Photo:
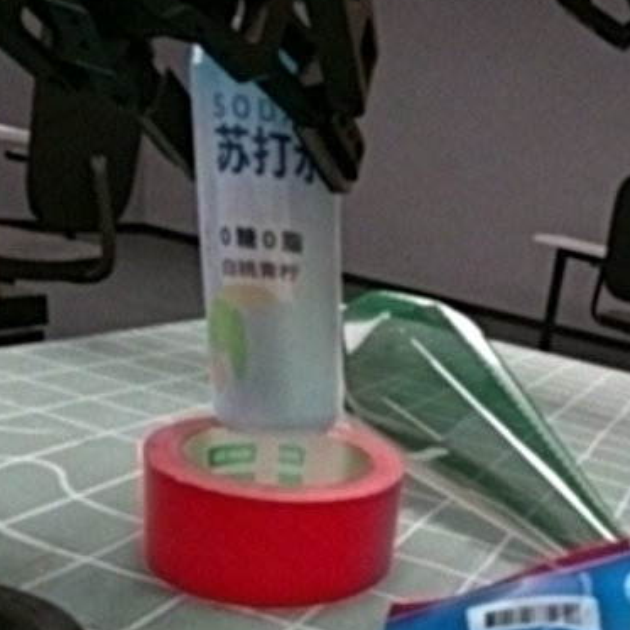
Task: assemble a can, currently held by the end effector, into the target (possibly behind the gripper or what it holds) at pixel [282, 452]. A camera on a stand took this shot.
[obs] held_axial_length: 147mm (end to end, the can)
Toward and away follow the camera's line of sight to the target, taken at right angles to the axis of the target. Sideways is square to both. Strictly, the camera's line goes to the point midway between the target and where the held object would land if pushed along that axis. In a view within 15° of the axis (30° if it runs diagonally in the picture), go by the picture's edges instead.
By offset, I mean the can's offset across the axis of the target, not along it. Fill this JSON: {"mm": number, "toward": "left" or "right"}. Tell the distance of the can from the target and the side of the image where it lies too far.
{"mm": 1.3, "toward": "left"}
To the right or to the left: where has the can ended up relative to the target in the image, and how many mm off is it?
To the left, 1.3 mm
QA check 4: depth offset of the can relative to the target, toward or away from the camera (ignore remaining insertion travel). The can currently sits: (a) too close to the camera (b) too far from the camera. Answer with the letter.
b
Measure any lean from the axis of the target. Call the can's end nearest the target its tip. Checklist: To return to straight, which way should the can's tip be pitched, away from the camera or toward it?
The tip should be pitched 9° away from the camera.
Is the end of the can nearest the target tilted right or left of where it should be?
right
